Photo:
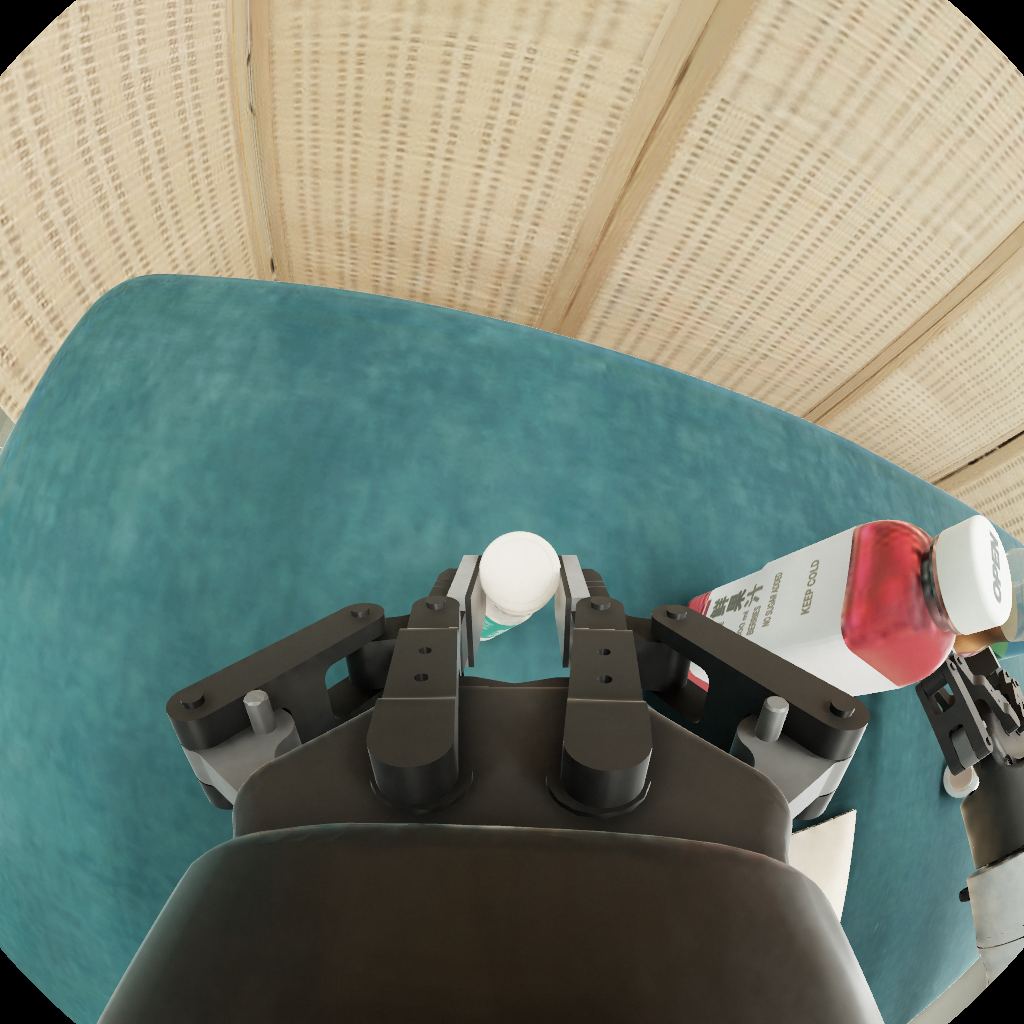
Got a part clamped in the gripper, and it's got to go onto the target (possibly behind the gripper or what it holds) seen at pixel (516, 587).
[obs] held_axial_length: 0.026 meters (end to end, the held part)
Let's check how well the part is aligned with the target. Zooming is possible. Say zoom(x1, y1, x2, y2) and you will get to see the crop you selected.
zoom(460, 520, 600, 660)
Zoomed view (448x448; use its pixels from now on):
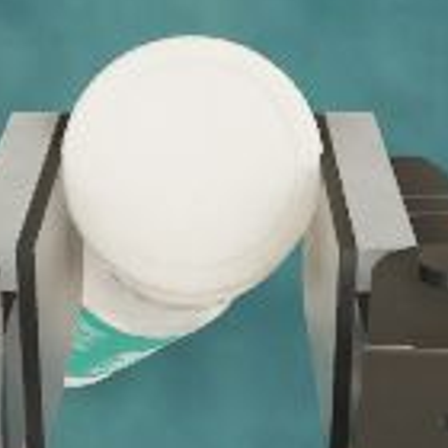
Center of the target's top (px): (181, 216)
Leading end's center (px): (191, 193)
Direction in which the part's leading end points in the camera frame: [0.02, 0.26, 0.97]
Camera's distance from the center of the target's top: 17.0 cm
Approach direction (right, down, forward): [-0.22, 0.36, 0.91]
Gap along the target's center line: 3.8 mm
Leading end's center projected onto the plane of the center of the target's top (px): (183, 200)
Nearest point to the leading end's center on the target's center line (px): (189, 209)
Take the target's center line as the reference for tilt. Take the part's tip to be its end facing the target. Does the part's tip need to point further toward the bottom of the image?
Yes
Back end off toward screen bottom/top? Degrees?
Toward screen bottom, 7°
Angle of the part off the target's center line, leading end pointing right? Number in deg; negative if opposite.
14
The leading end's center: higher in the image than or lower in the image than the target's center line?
Higher
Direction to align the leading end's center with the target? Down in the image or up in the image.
Down
